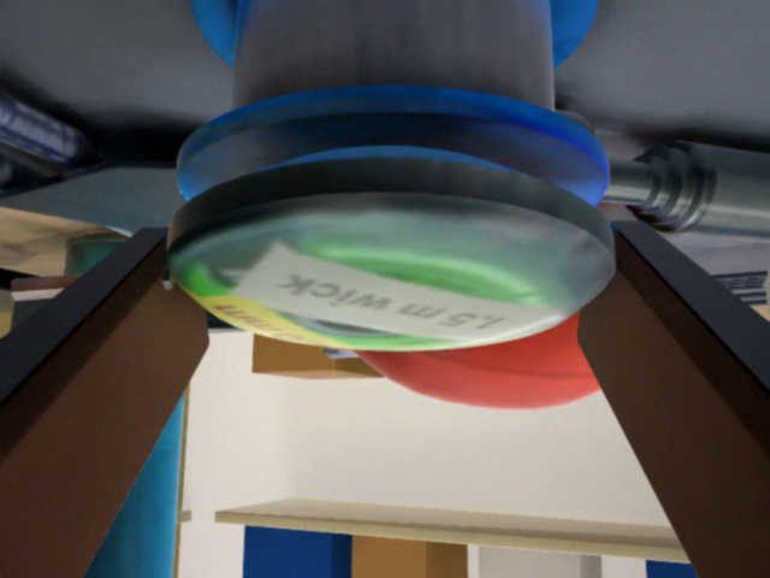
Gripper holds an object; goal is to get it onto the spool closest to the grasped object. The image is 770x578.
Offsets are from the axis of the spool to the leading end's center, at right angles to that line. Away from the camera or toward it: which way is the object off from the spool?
toward

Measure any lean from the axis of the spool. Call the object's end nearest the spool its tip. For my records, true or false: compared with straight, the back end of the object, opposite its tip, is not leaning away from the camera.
True
